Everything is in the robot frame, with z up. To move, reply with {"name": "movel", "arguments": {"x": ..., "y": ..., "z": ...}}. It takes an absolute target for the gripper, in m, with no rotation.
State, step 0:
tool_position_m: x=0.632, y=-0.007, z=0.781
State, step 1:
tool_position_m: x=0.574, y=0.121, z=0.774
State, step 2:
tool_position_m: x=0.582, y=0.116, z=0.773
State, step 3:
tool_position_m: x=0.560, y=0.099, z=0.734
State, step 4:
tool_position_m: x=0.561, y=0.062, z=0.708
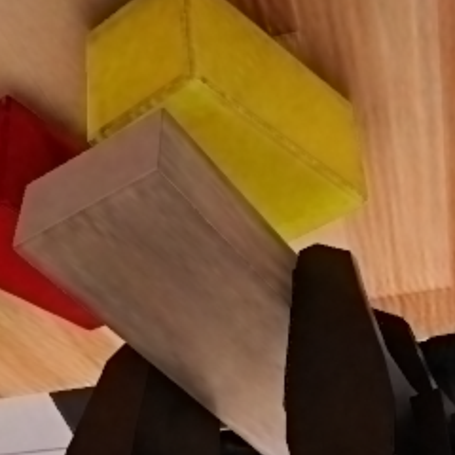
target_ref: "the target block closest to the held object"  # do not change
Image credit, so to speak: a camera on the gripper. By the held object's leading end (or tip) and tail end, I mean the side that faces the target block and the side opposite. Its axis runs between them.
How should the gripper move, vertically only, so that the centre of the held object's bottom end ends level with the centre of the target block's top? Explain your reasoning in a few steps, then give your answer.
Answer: Now at x=0.561, y=0.062, z=0.708
Move by x=0.000, y=0.000, z=-0.030
x: 0.561 + 0.000 = 0.561
y: 0.062 + 0.000 = 0.062
z: 0.708 - 0.030 = 0.678
So: {"name": "movel", "arguments": {"x": 0.561, "y": 0.062, "z": 0.678}}
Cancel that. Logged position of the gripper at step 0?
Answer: x=0.632, y=-0.007, z=0.781
